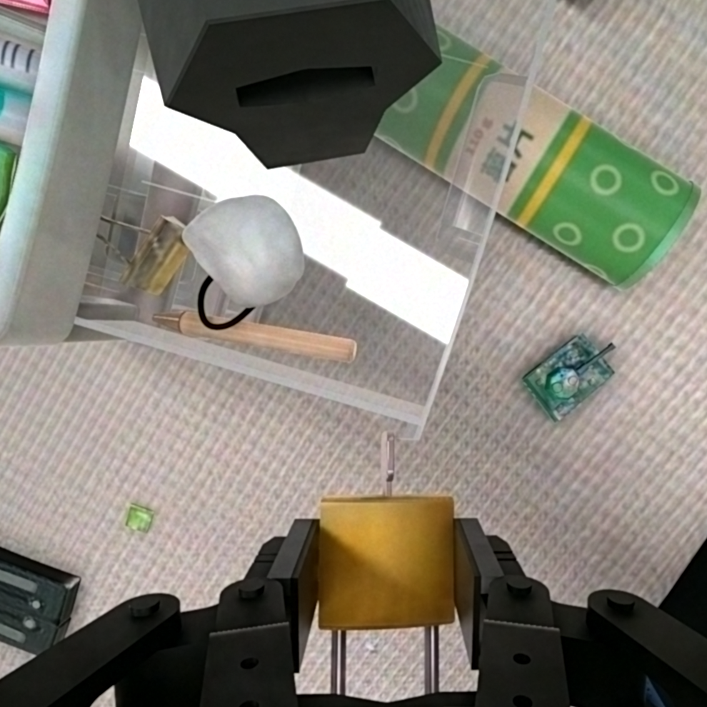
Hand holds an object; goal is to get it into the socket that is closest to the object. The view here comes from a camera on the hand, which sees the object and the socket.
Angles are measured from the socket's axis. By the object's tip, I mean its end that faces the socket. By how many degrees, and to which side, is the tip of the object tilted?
12.8° to the right
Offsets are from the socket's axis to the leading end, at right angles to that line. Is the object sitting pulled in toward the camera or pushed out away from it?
Pulled in toward the camera, 11 mm.
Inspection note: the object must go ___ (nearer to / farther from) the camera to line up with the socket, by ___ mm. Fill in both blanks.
Farther from, 11 mm
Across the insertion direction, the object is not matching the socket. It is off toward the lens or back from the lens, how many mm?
Toward the lens, 11 mm.
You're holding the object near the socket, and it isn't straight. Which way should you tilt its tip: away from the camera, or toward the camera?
toward
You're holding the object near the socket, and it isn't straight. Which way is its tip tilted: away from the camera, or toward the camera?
away
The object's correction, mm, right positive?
-1 mm
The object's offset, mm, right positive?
1 mm
